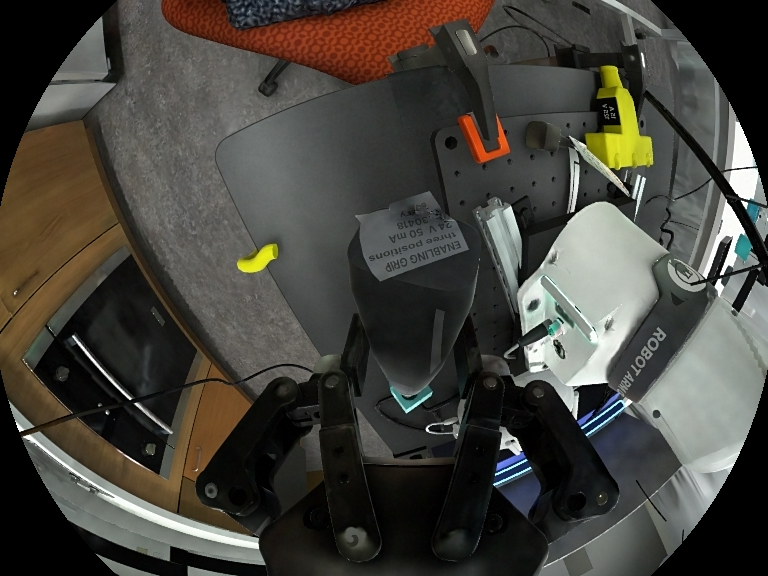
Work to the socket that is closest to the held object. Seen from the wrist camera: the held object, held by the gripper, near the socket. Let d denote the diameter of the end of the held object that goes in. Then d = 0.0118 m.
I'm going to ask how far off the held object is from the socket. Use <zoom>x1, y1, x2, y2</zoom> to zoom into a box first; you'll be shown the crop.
<zoom>360, 340, 460, 440</zoom>
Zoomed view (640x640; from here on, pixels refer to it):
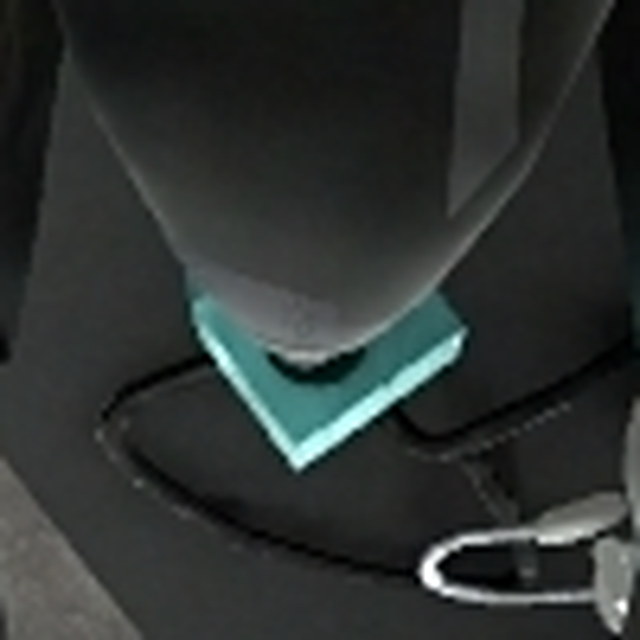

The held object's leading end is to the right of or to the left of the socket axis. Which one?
left

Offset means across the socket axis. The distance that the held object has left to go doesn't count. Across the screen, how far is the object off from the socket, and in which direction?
1.8 mm to the left

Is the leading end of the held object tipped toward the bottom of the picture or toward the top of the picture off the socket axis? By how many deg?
1 degree down

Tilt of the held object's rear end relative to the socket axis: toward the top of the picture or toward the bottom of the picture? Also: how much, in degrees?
1 degree up

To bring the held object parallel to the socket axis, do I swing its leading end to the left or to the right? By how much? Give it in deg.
1 degree right

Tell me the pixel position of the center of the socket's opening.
(315,334)

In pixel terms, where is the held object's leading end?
(304,337)

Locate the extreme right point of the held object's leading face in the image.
(337,336)

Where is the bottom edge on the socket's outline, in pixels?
(317,387)

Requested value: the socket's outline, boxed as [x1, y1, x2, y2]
[261, 283, 369, 386]

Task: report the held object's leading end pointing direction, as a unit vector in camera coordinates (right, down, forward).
[0.06, 0.57, 0.82]

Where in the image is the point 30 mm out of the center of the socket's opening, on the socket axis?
(316,295)

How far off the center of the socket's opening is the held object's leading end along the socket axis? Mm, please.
Unclear from nearly end-on: probably 0 to 13 mm. A look from the side would settle it.

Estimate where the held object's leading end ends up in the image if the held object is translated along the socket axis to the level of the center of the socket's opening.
(304,348)
